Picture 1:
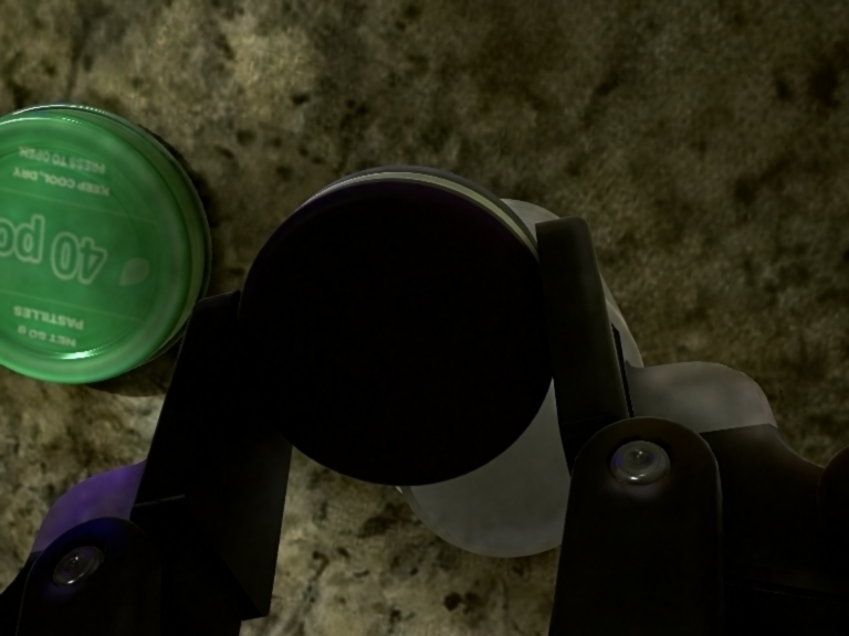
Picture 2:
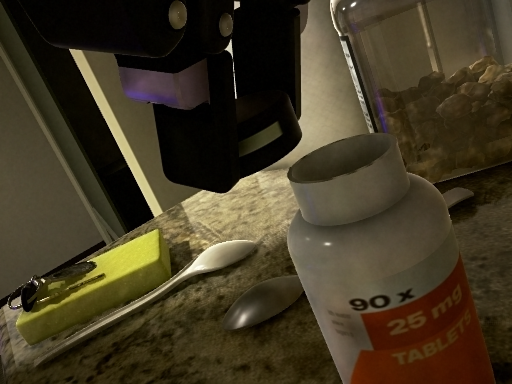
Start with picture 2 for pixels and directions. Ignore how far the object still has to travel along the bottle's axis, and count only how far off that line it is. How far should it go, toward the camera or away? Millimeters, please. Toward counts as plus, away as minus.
+8.7 mm
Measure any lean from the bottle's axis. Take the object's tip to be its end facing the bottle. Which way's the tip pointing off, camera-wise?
Away from the camera.
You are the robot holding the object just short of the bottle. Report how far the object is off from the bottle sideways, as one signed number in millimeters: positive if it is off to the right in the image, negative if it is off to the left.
-27.8 mm
